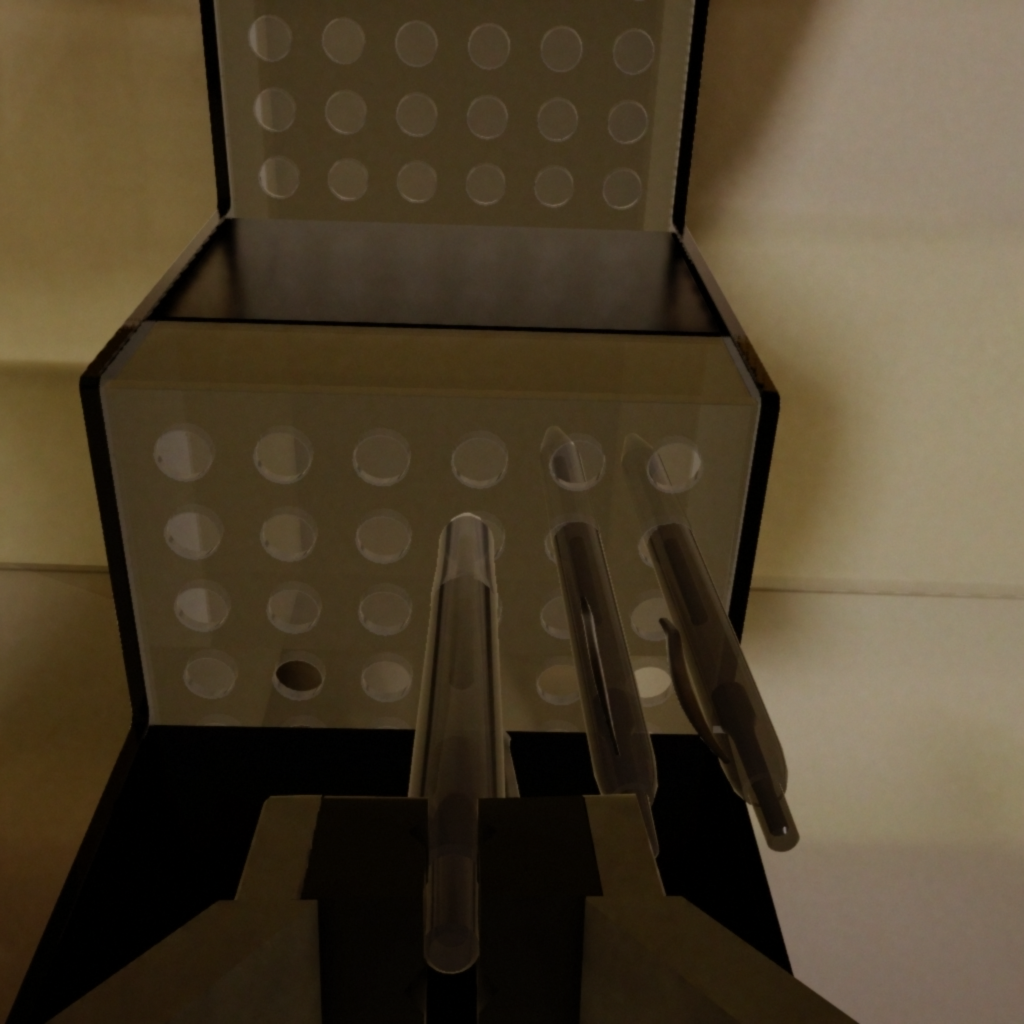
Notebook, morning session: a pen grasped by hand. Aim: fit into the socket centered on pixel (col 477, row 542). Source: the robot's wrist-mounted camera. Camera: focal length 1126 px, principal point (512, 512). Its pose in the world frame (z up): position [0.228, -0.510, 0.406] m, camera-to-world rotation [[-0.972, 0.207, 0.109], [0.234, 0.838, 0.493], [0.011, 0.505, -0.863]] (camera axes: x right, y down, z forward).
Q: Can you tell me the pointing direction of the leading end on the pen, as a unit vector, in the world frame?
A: [0.08, 0.26, -0.96]
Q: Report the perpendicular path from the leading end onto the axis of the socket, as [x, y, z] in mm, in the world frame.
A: [0.3, 9.4, 0.0]
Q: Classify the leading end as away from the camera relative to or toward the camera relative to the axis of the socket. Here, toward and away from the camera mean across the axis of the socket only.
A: Toward
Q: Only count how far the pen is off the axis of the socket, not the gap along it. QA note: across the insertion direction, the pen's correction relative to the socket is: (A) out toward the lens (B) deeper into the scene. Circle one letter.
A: B
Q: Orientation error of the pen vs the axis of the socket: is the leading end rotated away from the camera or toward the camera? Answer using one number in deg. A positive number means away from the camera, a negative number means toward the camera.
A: 16
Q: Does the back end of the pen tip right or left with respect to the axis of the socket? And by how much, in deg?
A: 0°
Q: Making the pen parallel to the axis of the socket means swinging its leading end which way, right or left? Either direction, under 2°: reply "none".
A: none
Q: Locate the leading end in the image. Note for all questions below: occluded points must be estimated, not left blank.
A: (467, 520)
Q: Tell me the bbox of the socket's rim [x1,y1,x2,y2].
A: [452, 520, 503, 563]
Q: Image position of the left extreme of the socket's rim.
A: (452, 541)
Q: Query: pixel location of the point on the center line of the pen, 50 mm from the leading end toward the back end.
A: (464, 598)
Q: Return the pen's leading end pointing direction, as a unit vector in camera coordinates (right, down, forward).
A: [-0.03, -0.25, 0.97]
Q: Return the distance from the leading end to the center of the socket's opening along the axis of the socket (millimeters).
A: 6.2 mm
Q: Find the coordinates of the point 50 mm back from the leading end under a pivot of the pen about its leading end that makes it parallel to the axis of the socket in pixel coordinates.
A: (460, 671)
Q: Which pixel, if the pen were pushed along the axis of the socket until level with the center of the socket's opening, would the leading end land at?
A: (468, 505)
